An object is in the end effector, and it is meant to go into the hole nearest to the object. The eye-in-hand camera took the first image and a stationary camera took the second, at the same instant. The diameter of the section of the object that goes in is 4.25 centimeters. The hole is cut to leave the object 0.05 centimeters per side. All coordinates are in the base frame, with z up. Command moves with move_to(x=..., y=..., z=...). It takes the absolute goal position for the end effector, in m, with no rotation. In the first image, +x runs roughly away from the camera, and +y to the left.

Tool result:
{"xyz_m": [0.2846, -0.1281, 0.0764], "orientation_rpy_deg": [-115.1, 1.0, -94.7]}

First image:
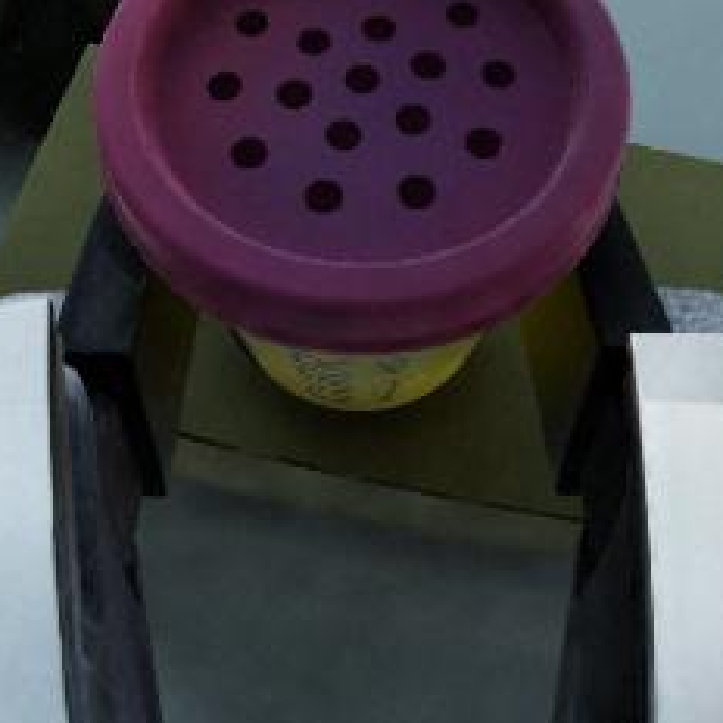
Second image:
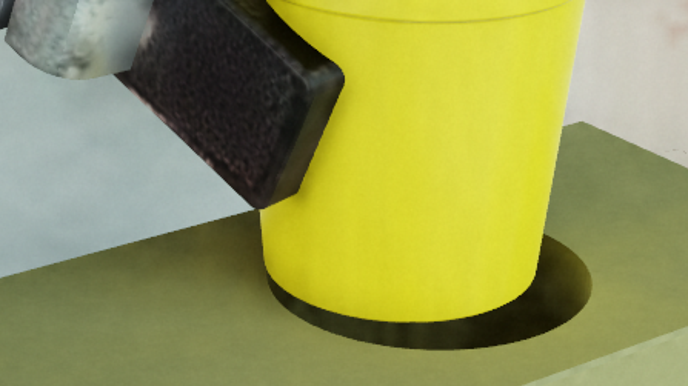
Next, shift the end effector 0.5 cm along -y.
move_to(x=0.2846, y=-0.1331, z=0.0764)

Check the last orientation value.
[-115.1, 1.0, -94.7]

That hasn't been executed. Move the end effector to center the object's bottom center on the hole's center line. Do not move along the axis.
move_to(x=0.2895, y=-0.1282, z=0.0764)
